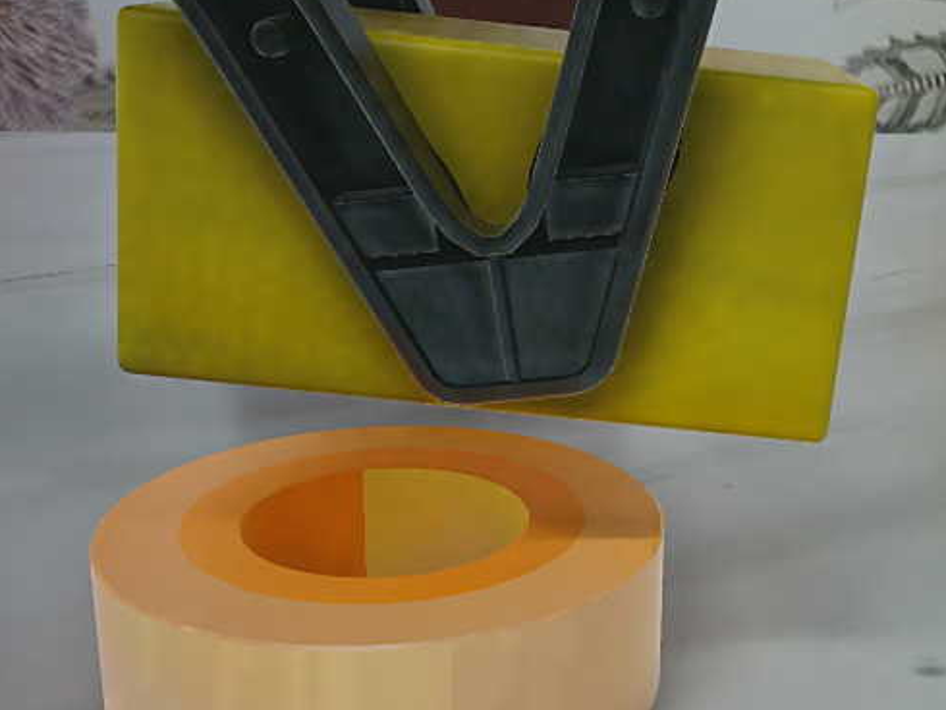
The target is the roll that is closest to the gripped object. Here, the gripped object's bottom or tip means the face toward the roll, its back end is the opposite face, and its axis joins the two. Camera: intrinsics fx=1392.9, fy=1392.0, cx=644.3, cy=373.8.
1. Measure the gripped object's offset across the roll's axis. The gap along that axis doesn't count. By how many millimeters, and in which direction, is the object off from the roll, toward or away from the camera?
0.8 mm away from the camera
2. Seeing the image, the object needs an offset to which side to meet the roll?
The left
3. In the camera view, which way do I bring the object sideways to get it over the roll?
To the left
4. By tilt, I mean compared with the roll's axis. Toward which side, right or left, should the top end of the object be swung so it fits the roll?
left
